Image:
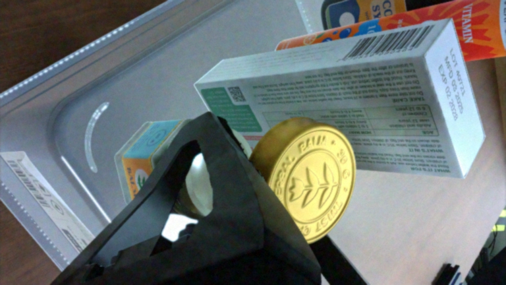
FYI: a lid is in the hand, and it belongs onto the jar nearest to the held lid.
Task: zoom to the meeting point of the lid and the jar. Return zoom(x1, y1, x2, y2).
zoom(150, 50, 370, 270)
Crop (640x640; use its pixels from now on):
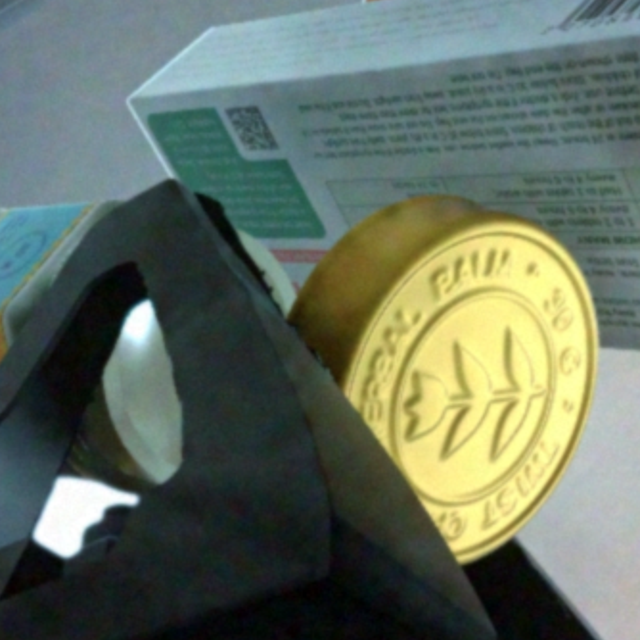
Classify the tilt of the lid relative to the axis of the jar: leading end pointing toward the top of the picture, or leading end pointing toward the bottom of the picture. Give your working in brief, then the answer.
Leading end at (413, 371)
10 mm back along its center line: (475, 396)
If it were straight, that would be at (485, 376)
The difference has a component of 20.8 px toward the bottom of the picture
At about 9.48 px/mm, that's 20.8 / 9.48 = 2.2 mm
Its tail end leans asin(2.2 / 10) = 13° that way, so its leading end points toward the top of the picture
Final answer: up
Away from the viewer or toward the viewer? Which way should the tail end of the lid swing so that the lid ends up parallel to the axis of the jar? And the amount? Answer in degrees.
7 degrees away
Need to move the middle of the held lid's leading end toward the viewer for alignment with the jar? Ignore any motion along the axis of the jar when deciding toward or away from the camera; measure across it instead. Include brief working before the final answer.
Leading end at (413, 371), jar at (211, 356)
Gap along the axis ≈ 35.6 mm
Pushed straight on, it lands at (207, 356)
Its miss has a component of 4.5 px toward the viewer
Scale that way ≈ 5.73 px/mm
Offset = 4.5 / 5.73 = 0.8 mm
Final answer: no
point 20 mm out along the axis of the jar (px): (319, 364)
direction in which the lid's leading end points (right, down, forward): [-0.58, -0.20, 0.79]
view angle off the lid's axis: 45 degrees
